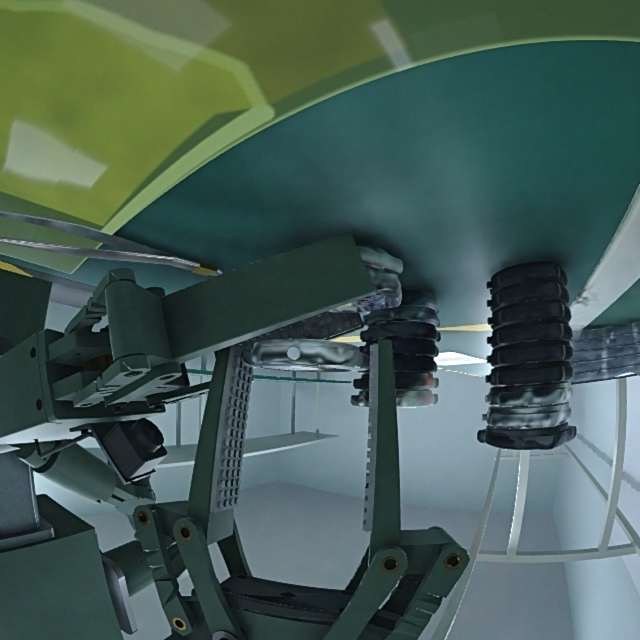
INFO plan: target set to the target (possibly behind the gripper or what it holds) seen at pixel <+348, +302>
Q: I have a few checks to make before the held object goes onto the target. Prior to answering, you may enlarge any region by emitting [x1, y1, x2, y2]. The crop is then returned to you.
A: [160, 190, 460, 490]
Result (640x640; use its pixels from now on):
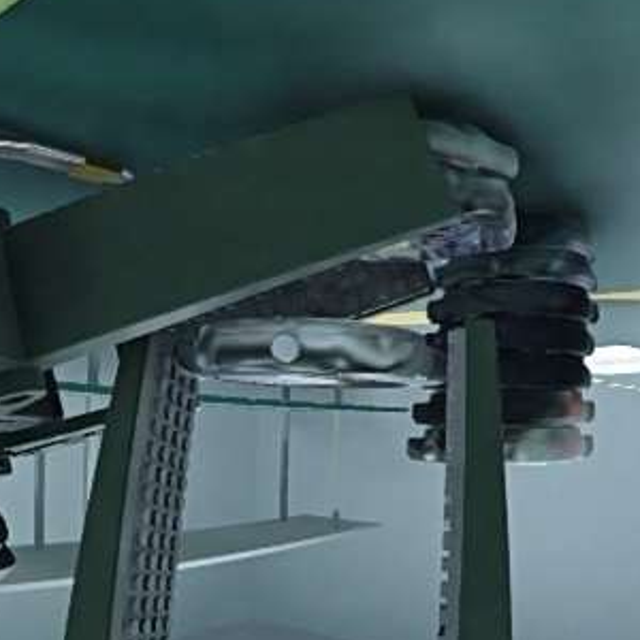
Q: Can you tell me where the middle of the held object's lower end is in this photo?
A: (313, 333)
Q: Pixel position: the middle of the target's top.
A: (401, 240)
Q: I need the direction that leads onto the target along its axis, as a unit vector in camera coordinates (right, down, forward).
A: [0.02, -0.98, 0.21]
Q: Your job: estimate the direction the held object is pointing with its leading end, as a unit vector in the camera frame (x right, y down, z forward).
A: [0.03, -0.98, 0.21]
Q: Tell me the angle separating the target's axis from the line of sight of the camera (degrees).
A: 75°
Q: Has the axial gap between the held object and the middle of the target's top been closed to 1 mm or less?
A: No
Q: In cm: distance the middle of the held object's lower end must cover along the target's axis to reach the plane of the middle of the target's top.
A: 2.04 cm
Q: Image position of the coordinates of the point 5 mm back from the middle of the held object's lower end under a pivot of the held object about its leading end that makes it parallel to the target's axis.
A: (312, 359)
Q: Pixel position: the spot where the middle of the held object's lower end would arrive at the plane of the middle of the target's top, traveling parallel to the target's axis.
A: (316, 230)
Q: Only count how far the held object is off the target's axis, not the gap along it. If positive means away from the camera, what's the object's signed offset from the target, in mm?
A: -6.6 mm
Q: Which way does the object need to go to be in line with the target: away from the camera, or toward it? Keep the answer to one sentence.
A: It needs to go away from the camera.
